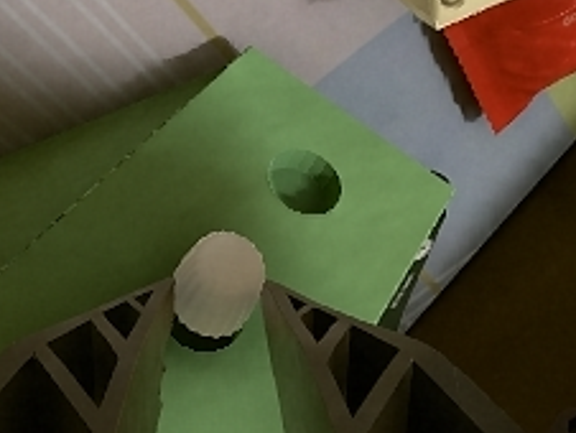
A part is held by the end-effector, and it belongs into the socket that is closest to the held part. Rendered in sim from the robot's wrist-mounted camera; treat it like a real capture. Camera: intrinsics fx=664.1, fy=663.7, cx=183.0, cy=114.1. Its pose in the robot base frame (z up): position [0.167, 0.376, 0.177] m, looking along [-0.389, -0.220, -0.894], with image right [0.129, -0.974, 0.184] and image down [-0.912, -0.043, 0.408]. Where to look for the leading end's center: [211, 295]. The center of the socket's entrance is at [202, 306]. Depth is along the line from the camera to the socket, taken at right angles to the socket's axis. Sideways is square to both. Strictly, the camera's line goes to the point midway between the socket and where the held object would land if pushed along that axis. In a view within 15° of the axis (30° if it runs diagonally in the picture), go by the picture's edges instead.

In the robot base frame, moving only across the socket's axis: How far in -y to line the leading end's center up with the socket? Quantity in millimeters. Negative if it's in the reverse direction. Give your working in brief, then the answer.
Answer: Move right ≈ -0.3 mm, along [-0.29, -0.80, 0.52]
Move away from the camera ≈ 1.7 mm, along [0.39, -0.59, -0.70]
y: -0.3 × -0.8 + 1.7 × -0.59 = -0.8 mm
So: 0.8

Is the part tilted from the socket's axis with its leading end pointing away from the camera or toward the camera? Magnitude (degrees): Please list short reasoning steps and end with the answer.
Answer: Leading end at [211, 295]
10 mm back along its center line: [225, 271]
If it were straight, that would be at [225, 272]
The difference has a component of 0.7 px away from the camera
At about 5.29 px/mm, that's 0.7 / 5.29 = 0.1 mm
Its rear end leans asin(0.1 / 10) = 1° that way, so its leading end points toward the camera
So: 1° toward

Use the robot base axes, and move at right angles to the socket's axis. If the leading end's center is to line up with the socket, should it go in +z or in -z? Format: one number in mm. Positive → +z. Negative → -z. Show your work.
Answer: Move right ≈ -0.3 mm, along [-0.29, -0.80, 0.52]
Move away from the camera ≈ 1.7 mm, along [0.39, -0.59, -0.70]
z: -0.3 × 0.52 + 1.7 × -0.7 = -1.3 mm
So: -1.3

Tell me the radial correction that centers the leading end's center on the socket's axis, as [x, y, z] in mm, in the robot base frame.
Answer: [0.8, -0.8, -1.4]

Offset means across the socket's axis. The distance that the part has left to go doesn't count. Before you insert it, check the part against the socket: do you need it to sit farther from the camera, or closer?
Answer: Farther

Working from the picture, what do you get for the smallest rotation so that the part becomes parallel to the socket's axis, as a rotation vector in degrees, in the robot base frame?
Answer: [0, -1, 0]
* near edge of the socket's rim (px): [179, 343]
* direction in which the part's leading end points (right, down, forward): [-0.20, 0.61, 0.77]
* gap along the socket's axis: 9.5 mm
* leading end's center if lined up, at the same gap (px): [214, 286]
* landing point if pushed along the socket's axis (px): [199, 314]
